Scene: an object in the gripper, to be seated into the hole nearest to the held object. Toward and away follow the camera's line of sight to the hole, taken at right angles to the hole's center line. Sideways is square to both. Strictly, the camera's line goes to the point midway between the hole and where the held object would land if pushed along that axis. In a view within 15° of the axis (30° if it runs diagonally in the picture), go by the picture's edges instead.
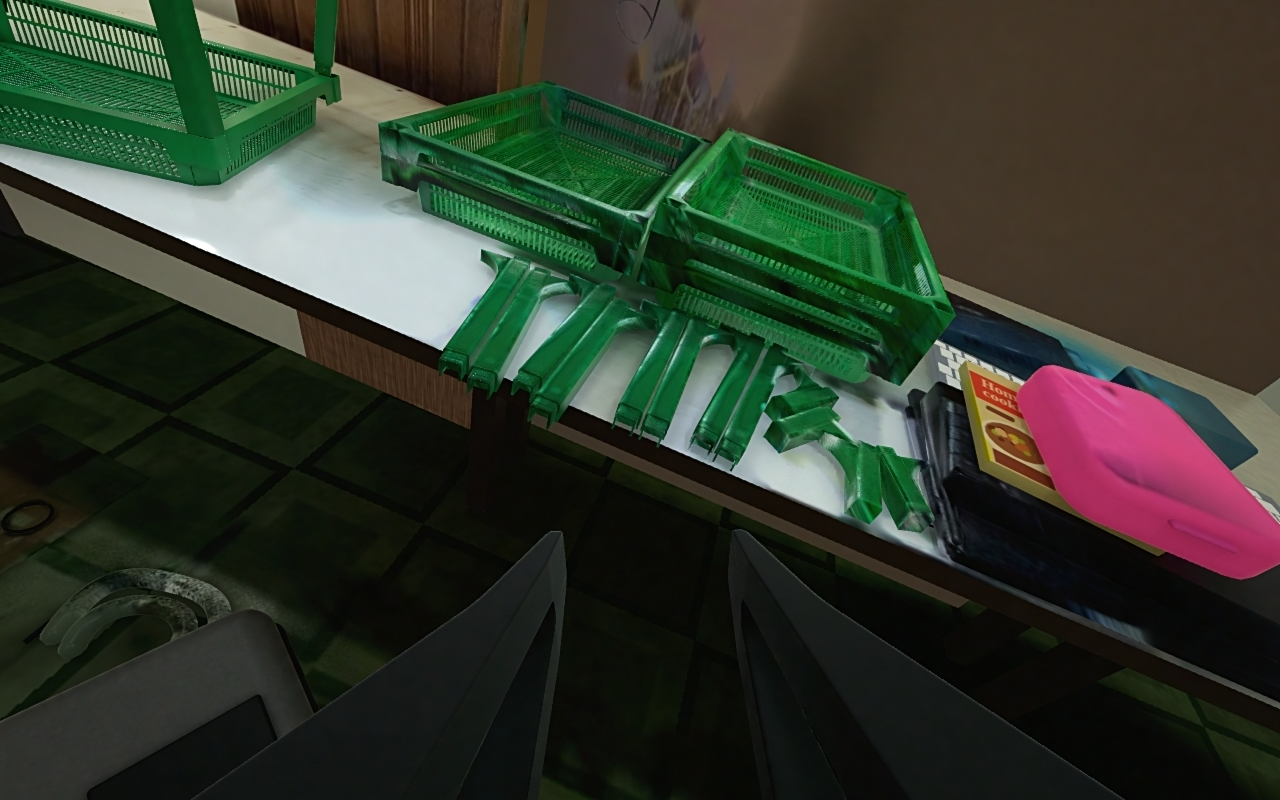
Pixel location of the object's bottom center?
(323, 72)

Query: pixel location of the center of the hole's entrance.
(328, 74)

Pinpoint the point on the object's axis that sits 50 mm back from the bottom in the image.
(326, 24)

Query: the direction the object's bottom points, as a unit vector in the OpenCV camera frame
[-0.43, 0.68, 0.59]

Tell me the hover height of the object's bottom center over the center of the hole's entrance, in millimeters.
2.0 mm

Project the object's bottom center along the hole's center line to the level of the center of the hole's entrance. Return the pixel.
(323, 73)
